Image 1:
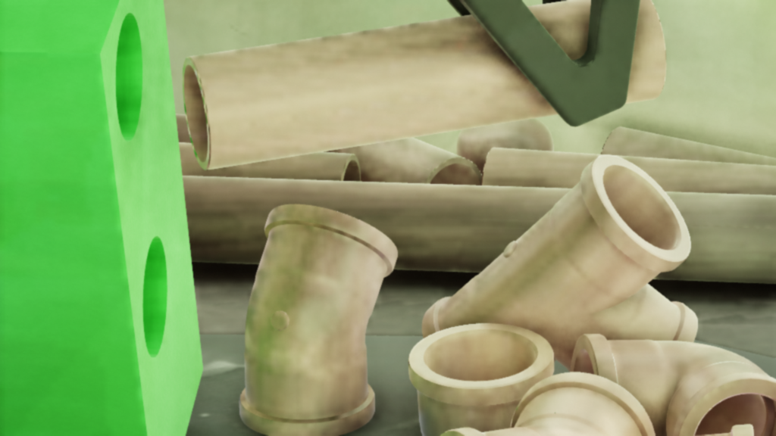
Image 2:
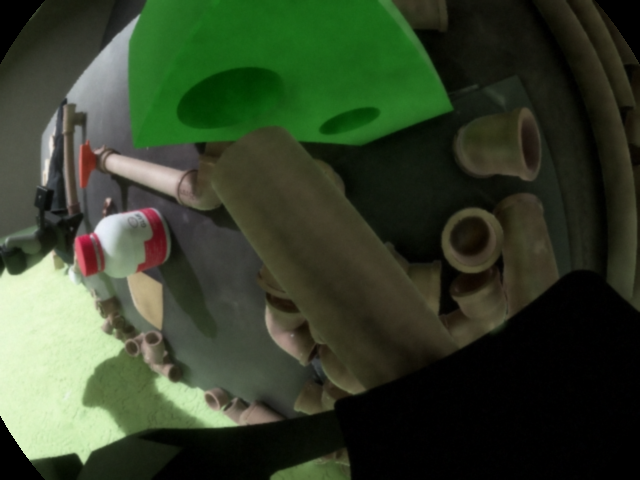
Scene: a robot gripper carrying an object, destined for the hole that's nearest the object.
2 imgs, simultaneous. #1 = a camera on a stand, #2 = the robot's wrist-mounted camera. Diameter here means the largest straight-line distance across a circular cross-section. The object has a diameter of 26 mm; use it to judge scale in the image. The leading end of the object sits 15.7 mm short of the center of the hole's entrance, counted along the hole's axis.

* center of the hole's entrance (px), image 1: (129, 77)
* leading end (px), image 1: (195, 113)
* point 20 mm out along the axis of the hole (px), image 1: (215, 78)
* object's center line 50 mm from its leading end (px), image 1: (406, 81)
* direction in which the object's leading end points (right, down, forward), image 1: [-0.96, 0.16, -0.25]
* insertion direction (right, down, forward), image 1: [-0.99, -0.02, 0.12]
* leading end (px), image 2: (252, 161)
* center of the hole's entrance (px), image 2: (231, 102)
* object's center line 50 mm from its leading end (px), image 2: (367, 310)
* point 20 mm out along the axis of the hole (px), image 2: (250, 170)
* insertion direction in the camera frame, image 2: [-0.31, -0.95, -0.10]
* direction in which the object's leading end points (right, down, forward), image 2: [-0.61, -0.78, 0.11]
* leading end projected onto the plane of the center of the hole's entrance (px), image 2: (238, 113)
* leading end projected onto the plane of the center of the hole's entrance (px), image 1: (127, 112)
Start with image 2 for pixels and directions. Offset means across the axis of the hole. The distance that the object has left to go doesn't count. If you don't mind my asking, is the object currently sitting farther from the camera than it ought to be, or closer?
farther
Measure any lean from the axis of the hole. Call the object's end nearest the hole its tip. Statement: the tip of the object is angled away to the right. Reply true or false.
false
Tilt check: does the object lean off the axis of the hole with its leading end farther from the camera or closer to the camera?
farther
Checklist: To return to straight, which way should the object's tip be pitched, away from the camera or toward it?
The tip should be pitched 16° toward the camera.
